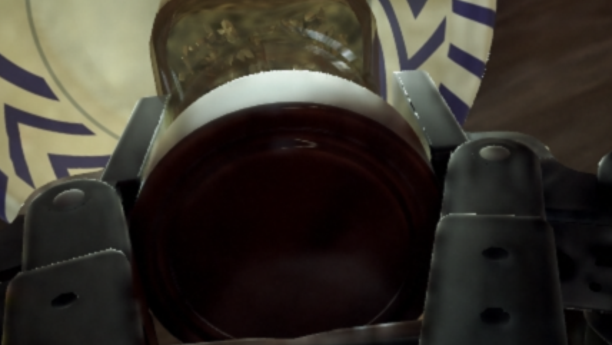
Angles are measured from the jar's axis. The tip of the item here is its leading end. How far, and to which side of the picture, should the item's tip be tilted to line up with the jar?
3° to the left
